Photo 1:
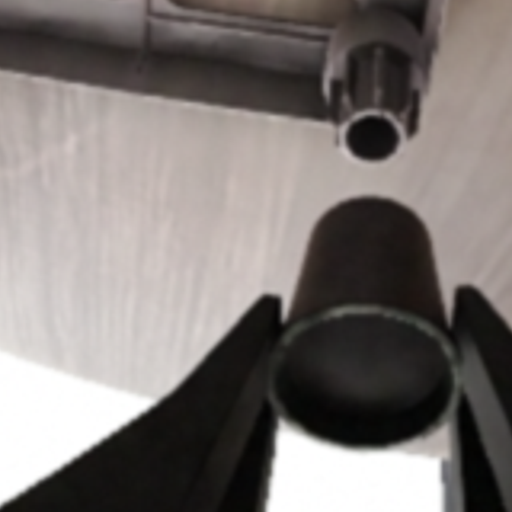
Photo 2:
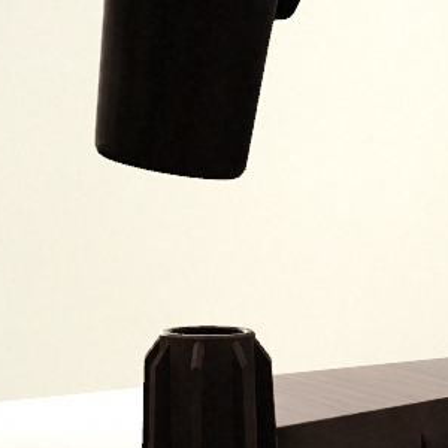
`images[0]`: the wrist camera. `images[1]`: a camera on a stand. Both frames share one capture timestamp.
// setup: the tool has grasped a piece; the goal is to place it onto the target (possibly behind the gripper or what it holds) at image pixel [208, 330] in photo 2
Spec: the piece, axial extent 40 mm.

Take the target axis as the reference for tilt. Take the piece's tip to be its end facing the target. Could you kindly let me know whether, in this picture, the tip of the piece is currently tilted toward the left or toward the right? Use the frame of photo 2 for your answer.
The tip is tilted toward the left.

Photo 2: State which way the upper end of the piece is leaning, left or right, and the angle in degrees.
Right, 8 degrees

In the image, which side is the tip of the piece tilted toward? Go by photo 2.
Left

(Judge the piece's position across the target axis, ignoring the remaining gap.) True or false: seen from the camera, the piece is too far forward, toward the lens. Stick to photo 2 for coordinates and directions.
False

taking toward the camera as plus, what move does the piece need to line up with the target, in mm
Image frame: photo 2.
+5.8 mm

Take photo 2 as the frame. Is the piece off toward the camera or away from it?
away

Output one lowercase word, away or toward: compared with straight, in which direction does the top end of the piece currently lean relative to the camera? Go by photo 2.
toward

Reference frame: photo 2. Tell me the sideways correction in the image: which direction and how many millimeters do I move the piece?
Right, 5.4 mm

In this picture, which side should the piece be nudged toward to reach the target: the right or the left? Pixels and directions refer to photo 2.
It should be nudged toward the right.

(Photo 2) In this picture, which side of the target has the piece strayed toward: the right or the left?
It has strayed toward the left.
